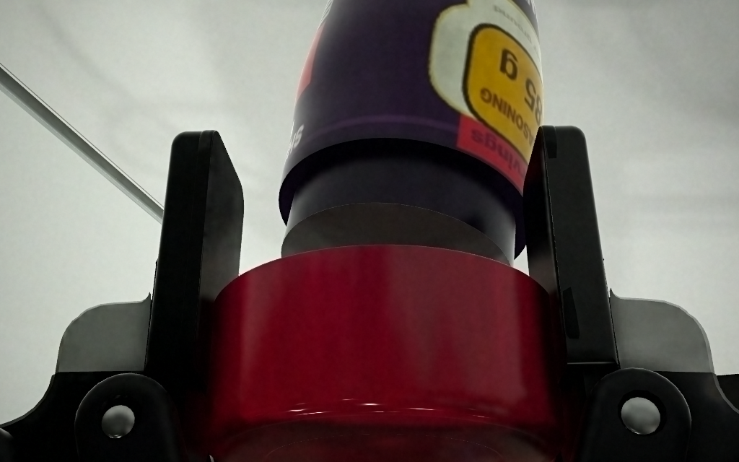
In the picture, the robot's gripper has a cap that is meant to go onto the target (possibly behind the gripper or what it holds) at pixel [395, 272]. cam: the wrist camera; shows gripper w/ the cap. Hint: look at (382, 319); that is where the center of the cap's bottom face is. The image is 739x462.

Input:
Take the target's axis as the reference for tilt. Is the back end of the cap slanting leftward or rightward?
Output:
It slants rightward.

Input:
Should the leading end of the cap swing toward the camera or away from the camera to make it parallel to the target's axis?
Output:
Away

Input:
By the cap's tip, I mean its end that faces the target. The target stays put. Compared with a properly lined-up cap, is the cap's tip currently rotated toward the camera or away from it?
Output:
The tip is rotated 6° toward the camera.

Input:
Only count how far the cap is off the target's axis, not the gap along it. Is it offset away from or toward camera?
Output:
Toward

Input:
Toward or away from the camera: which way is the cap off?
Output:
Toward the camera
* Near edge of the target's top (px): (405, 204)
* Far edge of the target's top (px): (387, 326)
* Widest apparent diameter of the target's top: 233 px
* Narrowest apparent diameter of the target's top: 122 px
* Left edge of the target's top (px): (280, 255)
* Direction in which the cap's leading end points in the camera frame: [0.00, -0.88, 0.47]
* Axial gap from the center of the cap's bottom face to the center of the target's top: 19.0 mm
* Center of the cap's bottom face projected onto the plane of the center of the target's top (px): (398, 217)
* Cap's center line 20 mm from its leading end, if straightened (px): (363, 447)
